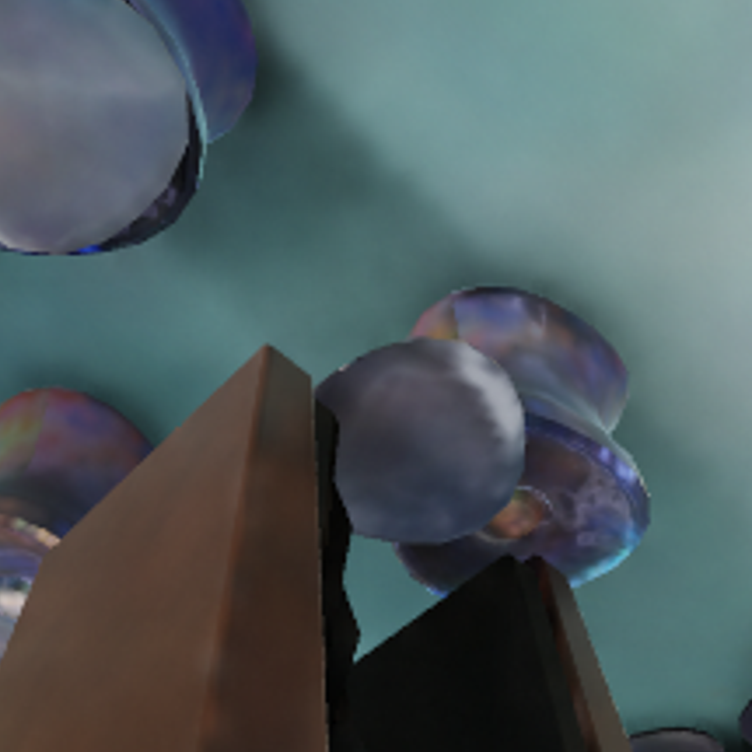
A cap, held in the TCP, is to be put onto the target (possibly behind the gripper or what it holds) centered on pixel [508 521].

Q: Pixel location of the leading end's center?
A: [405, 445]
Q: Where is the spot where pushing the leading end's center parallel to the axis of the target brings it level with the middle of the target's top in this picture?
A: [407, 426]
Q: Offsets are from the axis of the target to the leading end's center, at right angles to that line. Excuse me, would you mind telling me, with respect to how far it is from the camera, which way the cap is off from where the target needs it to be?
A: Too near the camera
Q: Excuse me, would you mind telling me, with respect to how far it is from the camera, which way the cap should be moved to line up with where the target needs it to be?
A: Farther from the camera
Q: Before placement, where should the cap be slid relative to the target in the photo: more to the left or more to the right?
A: It should be slid more to the right.
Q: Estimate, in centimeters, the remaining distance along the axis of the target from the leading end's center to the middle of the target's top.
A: 0.25 cm
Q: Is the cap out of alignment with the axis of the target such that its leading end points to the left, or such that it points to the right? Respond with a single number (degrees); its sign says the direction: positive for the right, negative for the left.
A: -9
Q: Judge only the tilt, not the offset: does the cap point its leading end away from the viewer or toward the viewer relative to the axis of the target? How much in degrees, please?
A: away, 1°
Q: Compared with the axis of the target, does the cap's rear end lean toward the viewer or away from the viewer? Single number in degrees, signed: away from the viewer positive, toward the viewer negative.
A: -1
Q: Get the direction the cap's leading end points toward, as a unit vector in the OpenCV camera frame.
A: [-0.08, -0.64, 0.77]
